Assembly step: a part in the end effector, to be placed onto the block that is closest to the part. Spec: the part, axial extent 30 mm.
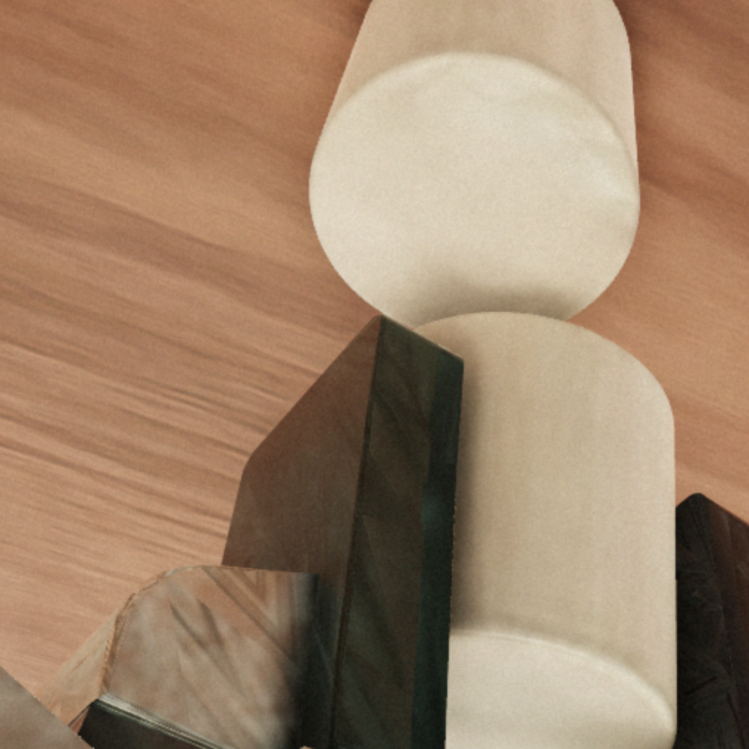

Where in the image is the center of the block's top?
(473, 213)
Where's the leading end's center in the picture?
(513, 422)
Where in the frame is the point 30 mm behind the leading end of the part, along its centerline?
(480, 731)
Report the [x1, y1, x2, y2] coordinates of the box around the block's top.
[308, 54, 640, 344]
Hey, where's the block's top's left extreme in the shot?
(306, 199)
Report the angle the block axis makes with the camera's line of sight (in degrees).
31 degrees
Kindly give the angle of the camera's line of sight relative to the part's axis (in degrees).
50 degrees
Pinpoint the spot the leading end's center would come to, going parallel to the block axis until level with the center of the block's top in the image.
(516, 365)
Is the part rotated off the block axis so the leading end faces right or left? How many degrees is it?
Right, 2 degrees
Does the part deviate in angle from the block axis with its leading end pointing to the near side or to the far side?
Near side
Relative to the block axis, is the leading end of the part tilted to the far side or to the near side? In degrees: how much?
Near side, 8 degrees
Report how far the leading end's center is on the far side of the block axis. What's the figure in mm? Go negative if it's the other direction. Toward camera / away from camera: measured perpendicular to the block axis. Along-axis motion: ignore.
16.3
